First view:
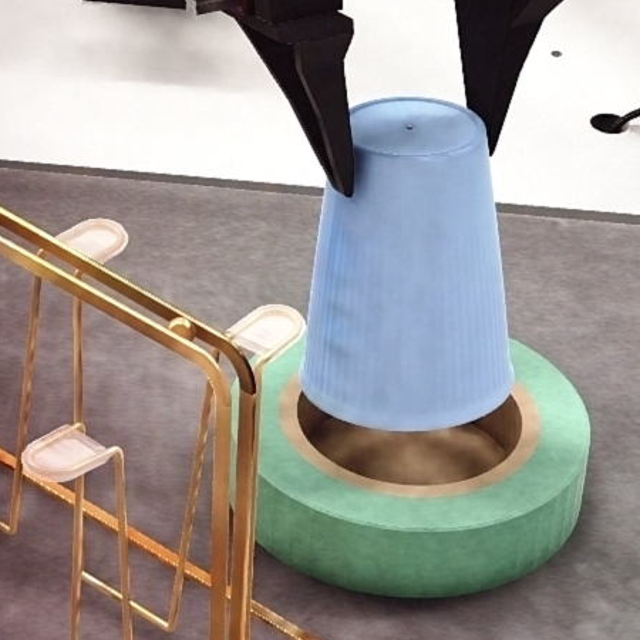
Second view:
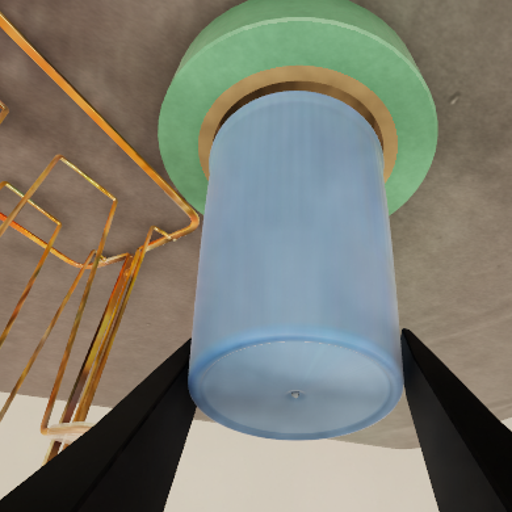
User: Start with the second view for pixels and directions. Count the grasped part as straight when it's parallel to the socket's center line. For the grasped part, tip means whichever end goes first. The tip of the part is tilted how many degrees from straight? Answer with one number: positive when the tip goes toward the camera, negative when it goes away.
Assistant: -8°
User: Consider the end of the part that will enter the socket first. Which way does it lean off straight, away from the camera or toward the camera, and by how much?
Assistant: Away from the camera, 8°
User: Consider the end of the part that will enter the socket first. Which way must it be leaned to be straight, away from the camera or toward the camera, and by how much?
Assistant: Toward the camera, 8°
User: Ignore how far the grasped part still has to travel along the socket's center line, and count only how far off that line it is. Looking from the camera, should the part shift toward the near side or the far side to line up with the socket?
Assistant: Far side
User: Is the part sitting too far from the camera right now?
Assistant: No
